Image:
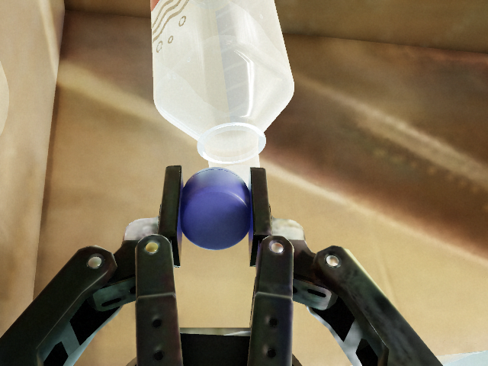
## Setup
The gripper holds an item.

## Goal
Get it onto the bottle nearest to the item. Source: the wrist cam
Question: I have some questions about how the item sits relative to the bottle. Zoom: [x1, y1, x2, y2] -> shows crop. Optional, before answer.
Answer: [110, 140, 280, 310]
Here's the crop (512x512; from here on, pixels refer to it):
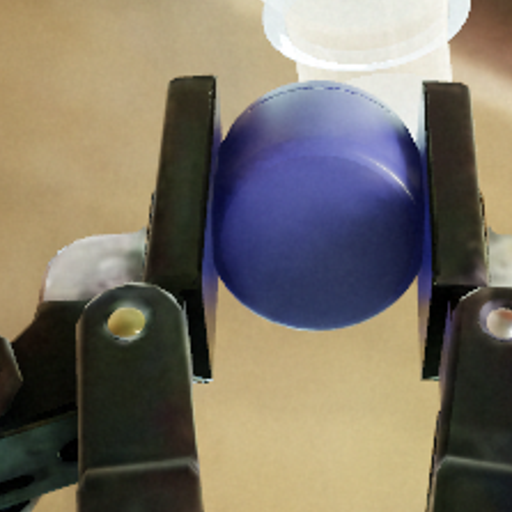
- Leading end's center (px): (319, 170)
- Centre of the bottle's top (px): (380, 113)
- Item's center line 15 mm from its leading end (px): (318, 218)
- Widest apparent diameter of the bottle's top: 151 px
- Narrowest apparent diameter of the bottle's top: 74 px
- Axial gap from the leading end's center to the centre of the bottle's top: 11 mm
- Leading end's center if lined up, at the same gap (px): (389, 178)
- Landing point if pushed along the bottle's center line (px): (312, 104)
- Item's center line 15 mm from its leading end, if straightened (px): (329, 265)

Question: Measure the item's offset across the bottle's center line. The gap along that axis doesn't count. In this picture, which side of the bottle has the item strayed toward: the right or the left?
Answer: It has strayed toward the left.

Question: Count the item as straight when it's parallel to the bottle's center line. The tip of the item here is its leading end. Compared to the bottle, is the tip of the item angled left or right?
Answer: Right.

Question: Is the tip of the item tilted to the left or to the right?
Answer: The tip is tilted to the right.

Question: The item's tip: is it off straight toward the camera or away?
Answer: Away, by 37°.

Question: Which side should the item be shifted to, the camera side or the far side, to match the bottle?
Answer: The far side, 5 mm.
